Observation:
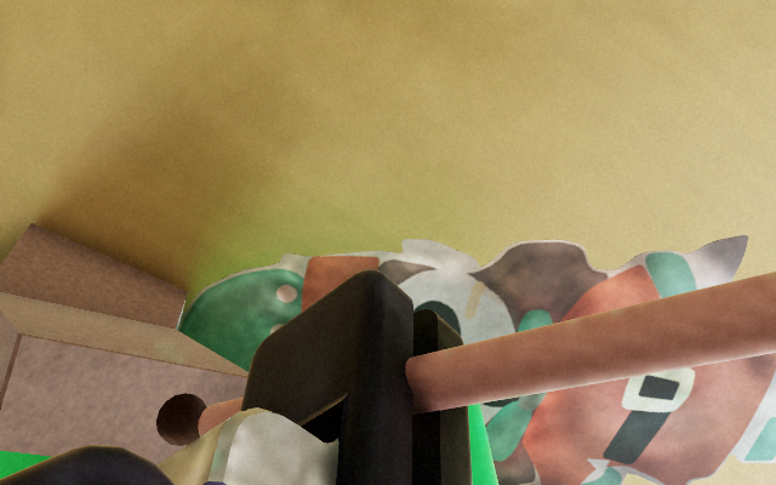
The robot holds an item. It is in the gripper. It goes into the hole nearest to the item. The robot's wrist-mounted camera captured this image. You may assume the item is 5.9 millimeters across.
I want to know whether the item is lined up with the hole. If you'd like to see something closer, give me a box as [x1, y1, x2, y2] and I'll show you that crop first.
[110, 330, 250, 470]
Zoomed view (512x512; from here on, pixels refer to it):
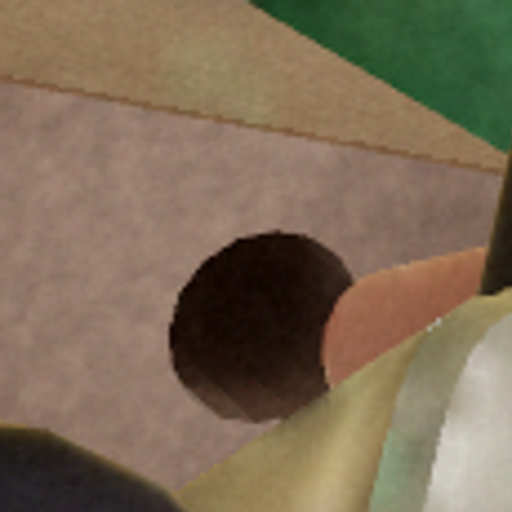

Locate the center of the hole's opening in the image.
(266, 327)

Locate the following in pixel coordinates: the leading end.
(370, 354)

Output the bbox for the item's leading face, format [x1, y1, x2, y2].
[302, 276, 436, 433]

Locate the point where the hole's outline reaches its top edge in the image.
(263, 231)

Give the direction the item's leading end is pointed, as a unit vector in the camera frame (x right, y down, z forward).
[-0.69, 0.26, 0.67]

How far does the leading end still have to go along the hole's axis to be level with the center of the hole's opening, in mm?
11 mm

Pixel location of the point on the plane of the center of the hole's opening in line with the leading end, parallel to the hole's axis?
(279, 280)

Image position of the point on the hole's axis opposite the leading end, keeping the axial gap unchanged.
(355, 404)

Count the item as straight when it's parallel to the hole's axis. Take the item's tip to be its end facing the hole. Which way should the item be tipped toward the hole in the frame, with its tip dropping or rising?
rising

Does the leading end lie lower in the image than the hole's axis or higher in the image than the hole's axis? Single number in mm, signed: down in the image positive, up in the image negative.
-2

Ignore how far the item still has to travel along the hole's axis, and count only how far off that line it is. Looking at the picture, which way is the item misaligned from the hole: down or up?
Up

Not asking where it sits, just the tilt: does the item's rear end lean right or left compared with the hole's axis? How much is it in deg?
Right, 15°
